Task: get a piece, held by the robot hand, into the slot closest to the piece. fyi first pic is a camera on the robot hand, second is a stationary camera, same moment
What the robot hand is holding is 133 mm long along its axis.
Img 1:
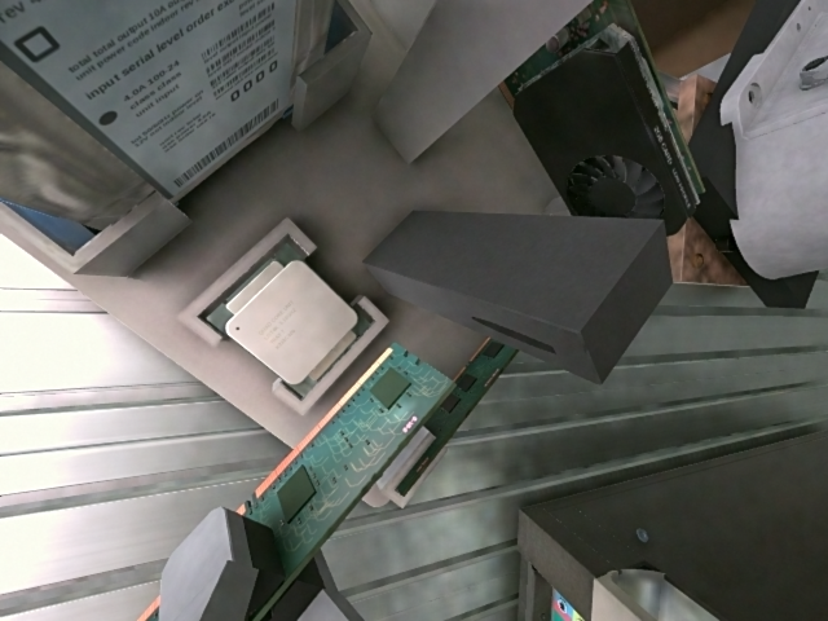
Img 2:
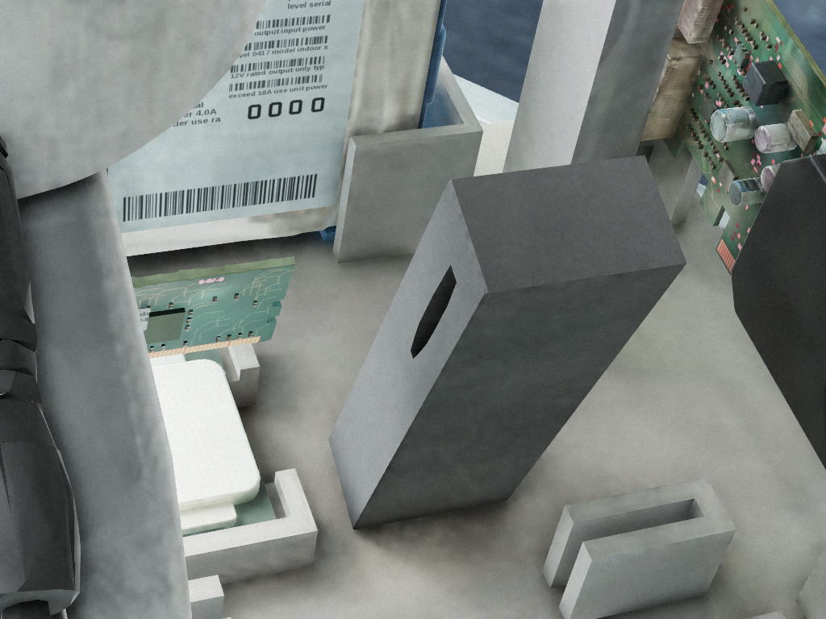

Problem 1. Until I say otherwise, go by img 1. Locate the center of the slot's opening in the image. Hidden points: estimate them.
(508, 332)
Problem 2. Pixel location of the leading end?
(421, 360)
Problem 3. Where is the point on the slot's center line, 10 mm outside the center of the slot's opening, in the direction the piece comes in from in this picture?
(488, 357)
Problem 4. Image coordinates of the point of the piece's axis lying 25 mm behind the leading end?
(361, 428)
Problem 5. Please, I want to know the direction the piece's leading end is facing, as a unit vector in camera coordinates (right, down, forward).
[0.67, -0.71, 0.22]
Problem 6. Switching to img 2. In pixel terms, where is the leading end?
(282, 300)
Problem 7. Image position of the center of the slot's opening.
(431, 316)
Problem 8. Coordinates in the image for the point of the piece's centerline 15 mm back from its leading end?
(202, 311)
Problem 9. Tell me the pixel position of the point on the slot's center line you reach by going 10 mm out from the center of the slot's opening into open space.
(380, 324)
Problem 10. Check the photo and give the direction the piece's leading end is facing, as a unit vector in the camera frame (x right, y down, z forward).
[0.94, -0.14, 0.31]
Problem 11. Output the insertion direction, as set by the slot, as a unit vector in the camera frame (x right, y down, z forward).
[0.94, -0.14, 0.32]
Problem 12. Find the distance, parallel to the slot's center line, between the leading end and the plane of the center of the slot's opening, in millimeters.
24.2 mm
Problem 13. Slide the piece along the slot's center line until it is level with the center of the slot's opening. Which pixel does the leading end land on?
(404, 282)
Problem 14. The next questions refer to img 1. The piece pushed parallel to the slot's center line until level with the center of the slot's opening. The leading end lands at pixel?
(473, 300)
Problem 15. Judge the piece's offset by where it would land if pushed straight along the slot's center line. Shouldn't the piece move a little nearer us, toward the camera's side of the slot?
No
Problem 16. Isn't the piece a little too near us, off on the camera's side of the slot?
Yes
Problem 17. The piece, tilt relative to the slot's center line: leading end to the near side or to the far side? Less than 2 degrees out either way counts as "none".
none
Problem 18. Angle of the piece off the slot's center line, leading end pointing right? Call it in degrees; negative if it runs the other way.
1
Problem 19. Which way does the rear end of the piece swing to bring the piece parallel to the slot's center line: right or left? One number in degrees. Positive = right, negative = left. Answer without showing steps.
1
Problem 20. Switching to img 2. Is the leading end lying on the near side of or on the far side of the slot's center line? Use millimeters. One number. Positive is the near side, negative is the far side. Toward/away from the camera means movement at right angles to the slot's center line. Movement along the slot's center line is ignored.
-12.5
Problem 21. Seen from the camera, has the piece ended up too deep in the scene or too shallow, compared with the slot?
Too deep
